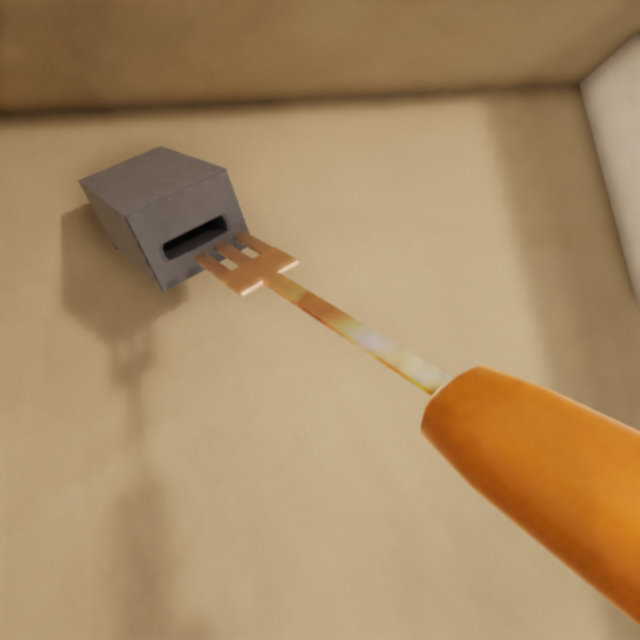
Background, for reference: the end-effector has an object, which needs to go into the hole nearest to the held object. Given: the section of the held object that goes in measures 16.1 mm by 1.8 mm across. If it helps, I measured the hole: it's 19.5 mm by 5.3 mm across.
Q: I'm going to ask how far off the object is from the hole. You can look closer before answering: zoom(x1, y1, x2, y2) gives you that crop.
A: zoom(140, 120, 370, 350)
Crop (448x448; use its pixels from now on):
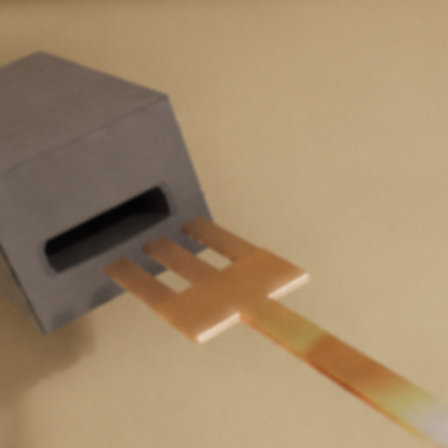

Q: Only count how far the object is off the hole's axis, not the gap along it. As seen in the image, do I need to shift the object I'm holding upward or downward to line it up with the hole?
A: downward

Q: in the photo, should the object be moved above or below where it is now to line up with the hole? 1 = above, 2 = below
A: 2

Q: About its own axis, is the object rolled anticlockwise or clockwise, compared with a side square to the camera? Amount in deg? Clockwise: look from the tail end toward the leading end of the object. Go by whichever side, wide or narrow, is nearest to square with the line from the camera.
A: 34° clockwise

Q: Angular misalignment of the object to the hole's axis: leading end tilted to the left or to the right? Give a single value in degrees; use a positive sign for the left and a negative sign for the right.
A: 1

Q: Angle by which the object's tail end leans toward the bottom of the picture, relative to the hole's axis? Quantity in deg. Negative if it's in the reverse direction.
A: 0

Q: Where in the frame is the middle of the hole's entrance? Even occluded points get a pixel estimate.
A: [108, 229]

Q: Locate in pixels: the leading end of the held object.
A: [152, 243]

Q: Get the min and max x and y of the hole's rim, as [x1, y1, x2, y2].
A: [44, 186, 169, 273]

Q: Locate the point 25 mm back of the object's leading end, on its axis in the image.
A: [246, 299]

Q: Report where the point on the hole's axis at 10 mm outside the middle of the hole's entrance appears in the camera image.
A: [137, 248]

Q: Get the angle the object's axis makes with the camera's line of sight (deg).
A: 29

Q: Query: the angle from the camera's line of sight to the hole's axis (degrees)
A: 26

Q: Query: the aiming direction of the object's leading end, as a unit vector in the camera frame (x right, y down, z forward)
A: [-0.58, -0.36, 0.73]

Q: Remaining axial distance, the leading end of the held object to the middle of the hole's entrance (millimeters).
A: 13 mm

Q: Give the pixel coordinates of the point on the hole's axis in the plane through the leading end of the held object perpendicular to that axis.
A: [146, 254]

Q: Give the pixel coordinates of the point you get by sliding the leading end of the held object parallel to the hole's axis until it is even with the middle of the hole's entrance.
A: [114, 219]

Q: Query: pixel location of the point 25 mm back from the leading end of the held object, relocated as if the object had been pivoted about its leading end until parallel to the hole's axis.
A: [243, 300]
